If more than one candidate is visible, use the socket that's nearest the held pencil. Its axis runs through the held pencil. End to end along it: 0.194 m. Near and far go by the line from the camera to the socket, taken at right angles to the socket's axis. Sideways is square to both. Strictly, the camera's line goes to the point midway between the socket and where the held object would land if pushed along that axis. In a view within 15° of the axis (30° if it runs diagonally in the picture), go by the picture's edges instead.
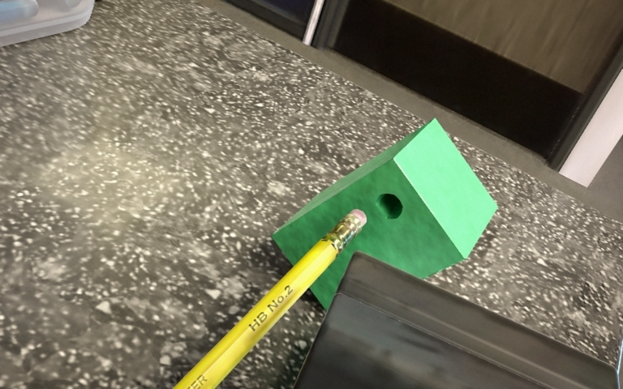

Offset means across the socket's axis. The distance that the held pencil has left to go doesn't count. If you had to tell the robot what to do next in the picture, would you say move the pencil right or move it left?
I'd say move it right.
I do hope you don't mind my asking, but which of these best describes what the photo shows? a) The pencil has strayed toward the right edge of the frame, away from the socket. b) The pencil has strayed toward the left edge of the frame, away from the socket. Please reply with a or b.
b
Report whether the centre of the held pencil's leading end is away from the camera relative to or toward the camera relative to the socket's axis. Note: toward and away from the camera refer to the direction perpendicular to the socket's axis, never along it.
Away
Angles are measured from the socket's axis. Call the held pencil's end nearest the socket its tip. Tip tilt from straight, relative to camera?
9° toward the camera.
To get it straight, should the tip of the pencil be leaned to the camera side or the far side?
Lean it 9° to the far side.
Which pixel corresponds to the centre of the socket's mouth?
(389, 206)
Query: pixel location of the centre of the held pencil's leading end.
(359, 216)
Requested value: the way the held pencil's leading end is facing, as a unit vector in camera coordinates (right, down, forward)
[0.54, -0.49, 0.68]
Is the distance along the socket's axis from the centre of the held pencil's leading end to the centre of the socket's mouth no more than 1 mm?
No
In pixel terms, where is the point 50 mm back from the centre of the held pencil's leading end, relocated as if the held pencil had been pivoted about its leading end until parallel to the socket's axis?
(286, 292)
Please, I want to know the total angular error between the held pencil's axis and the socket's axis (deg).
9°
